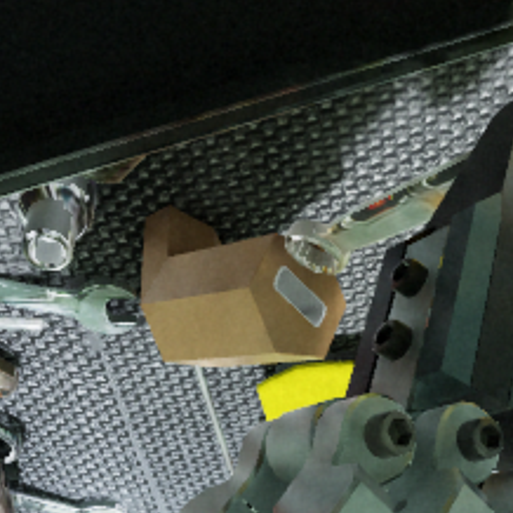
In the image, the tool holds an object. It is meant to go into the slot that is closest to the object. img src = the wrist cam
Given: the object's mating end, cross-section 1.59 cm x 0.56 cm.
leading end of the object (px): (300, 254)
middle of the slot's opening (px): (300, 296)
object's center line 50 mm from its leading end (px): (429, 203)
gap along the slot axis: 2.8 mm
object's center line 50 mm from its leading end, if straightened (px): (470, 216)
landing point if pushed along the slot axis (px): (292, 255)
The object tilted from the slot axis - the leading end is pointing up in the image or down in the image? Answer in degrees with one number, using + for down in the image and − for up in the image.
4.7
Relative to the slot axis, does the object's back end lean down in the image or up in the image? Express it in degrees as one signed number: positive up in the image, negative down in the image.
4.7
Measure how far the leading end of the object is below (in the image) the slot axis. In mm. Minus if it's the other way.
-10.3
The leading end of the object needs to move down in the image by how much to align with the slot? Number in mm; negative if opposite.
10.3
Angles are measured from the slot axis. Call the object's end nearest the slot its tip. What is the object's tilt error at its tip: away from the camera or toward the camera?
The tip is off by 13.2° away from the camera.
